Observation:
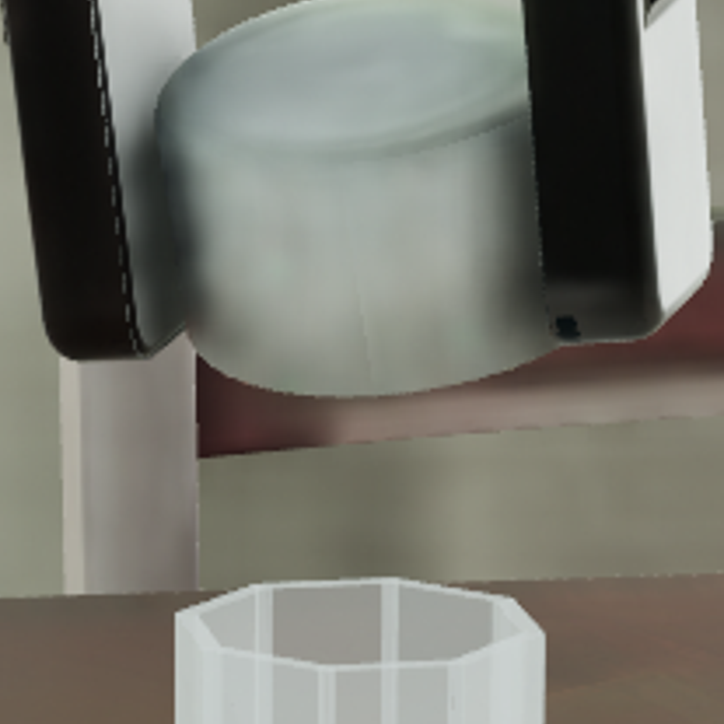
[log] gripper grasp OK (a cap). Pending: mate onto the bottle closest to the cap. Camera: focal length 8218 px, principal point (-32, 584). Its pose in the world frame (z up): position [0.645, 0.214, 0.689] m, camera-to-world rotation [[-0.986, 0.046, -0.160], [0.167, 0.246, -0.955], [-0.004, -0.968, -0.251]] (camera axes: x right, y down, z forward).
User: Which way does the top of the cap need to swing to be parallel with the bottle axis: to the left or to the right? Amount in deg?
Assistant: 9° right
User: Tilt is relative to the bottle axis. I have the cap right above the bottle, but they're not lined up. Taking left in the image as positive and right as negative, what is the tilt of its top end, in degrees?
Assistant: 9°
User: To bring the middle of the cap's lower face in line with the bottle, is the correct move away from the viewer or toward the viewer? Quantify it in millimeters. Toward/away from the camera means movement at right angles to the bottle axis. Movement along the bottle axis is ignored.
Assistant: 4 mm toward
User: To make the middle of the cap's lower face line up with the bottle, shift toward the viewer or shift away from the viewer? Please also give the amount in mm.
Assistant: 4 mm toward
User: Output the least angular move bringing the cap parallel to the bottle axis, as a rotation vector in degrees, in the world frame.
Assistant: [10, -11, 0]
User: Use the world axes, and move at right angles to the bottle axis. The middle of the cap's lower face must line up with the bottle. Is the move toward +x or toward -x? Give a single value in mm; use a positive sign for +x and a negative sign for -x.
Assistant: 4
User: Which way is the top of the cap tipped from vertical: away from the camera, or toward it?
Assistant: toward
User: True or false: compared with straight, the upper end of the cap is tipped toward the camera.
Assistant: True
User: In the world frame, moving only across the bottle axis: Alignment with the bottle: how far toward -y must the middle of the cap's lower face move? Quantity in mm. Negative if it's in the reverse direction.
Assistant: -3
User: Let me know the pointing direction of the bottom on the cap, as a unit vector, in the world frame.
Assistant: [-0.20, -0.17, -0.97]
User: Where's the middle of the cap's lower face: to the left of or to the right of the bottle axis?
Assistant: Right
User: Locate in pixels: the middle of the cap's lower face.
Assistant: (410, 296)
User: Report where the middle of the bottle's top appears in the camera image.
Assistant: (359, 623)
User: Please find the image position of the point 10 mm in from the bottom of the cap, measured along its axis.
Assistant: (388, 159)
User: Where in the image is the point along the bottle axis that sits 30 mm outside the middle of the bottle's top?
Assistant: (362, 178)
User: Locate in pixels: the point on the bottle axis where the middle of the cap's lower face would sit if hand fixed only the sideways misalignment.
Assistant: (361, 309)
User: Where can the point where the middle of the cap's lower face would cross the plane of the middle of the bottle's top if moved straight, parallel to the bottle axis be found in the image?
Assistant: (408, 608)
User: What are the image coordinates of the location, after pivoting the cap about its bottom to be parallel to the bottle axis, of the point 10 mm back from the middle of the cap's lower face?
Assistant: (412, 147)
